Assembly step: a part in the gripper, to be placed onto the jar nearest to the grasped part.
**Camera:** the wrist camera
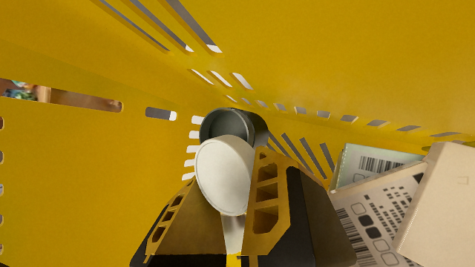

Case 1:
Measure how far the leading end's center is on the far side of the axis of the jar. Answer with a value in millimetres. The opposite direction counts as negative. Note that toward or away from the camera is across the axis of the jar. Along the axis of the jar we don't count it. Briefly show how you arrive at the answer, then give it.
Leading end at [232, 170], jar at [221, 136]
Gap along the axis ≈ 9.1 mm
Pushed straight on, it lands at [238, 167]
Its miss has a component of 7.5 px towards the camera
Scale that way ≈ 1.06 px/mm
Offset = 7.5 / 1.06 = 7.1 mm
Answer: -7.1
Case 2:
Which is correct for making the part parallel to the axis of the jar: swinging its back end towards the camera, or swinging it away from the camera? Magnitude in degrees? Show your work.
Leading end at [232, 170]
10 mm back along its center line: [223, 175]
If it were straight, that would be at [226, 173]
The difference has a component of 3.0 px away from the camera
At about 1.21 px/mm, that's 3.0 / 1.21 = 2.5 mm
Its back end leans asin(2.5 / 10) = 14° that way, so its leading end points towards the camera
Answer: towards, 14 degrees
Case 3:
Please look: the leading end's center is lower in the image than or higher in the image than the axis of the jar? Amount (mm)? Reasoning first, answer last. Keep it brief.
Leading end at [232, 170], jar at [221, 136]
Gap along the axis ≈ 9.1 mm
Pushed straight on, it lands at [238, 167]
Its miss has a component of 34.2 px down in the image
Scale that way ≈ 1.23 px/mm
Offset = 34.2 / 1.23 = 27.8 mm
Answer: lower, 27.8 mm
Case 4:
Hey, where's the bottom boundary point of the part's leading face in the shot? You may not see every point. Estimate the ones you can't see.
[244, 205]
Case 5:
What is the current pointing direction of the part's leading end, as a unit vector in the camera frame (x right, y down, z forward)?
[0.62, -0.18, 0.77]
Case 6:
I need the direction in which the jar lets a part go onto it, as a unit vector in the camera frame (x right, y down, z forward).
[0.44, -0.03, 0.90]
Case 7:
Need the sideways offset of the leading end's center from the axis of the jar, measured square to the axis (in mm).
28.8 mm
